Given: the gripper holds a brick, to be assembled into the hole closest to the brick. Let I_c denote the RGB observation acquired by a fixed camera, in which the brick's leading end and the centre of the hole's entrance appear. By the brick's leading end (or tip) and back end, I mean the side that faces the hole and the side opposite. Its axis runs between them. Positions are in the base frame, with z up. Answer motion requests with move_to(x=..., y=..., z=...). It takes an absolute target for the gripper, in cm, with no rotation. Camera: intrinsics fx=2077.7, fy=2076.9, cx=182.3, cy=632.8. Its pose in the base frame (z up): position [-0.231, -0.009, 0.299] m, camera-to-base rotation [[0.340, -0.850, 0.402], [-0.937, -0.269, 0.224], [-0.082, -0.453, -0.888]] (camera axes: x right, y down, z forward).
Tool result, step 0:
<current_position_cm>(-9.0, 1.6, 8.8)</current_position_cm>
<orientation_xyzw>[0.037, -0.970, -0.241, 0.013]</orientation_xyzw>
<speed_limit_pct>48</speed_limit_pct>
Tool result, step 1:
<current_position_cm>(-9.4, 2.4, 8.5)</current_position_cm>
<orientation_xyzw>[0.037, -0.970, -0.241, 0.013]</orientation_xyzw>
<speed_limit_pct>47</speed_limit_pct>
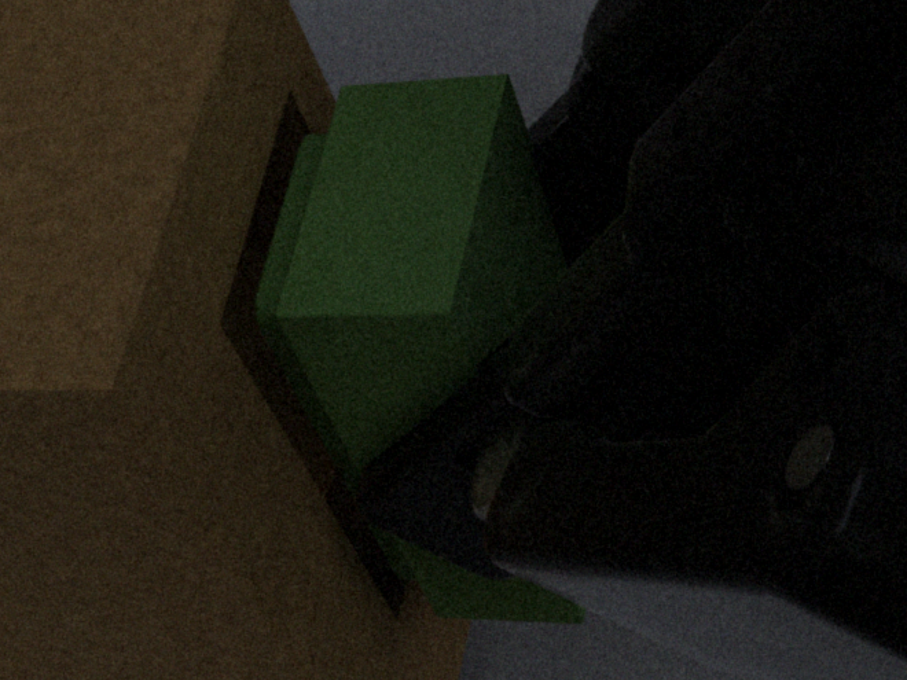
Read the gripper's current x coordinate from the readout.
-9.4 cm

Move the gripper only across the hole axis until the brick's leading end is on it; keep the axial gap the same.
move_to(x=-9.3, y=2.4, z=8.3)
